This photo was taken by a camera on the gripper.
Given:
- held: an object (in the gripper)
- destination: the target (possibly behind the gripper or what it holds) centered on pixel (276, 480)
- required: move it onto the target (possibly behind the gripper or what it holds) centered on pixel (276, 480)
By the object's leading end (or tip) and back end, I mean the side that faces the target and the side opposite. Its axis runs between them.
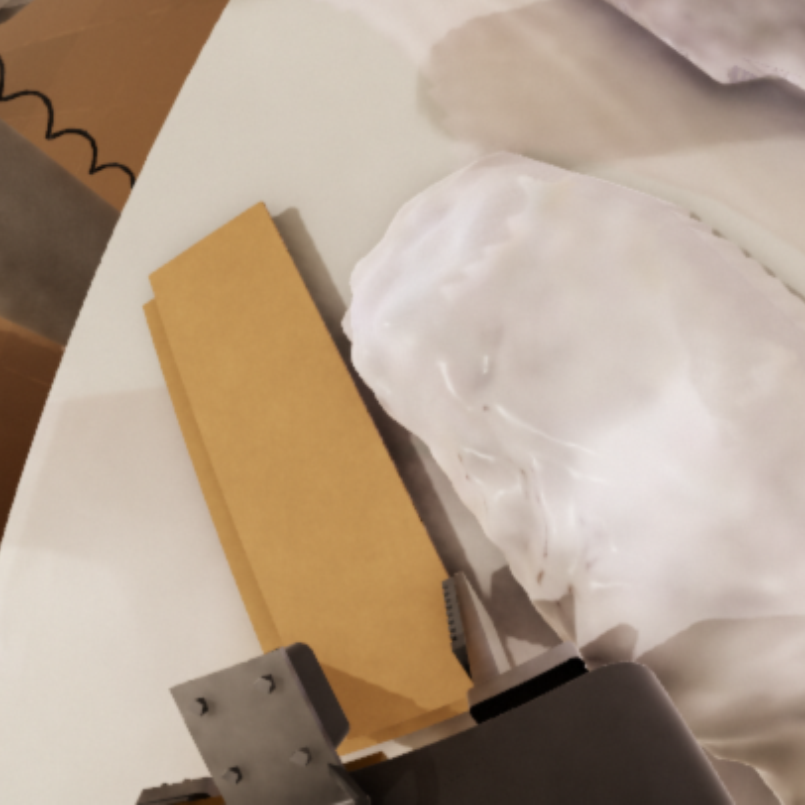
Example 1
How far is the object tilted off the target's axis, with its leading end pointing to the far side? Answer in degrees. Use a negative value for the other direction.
1.0

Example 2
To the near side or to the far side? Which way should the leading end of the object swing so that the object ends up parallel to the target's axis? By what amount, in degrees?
Near side, 1.0°

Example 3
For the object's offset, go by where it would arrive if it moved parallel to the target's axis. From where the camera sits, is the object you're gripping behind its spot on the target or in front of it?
In front

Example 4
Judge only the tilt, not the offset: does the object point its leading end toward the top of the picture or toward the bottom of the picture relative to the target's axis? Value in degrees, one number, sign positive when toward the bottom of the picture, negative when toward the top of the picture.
-0.6

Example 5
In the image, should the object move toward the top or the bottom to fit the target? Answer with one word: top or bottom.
bottom

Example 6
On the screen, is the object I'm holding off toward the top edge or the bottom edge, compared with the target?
top
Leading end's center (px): (293, 451)
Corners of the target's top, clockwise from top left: (141, 305), (252, 231), (475, 708), (311, 765)
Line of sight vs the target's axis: 26.0°
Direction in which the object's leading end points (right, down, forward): [0.37, 0.32, 0.87]
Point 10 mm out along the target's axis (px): (264, 477)
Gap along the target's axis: 3.5 mm
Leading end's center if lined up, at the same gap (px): (272, 479)
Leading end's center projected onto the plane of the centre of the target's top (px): (297, 452)
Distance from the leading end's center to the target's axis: 13.3 mm
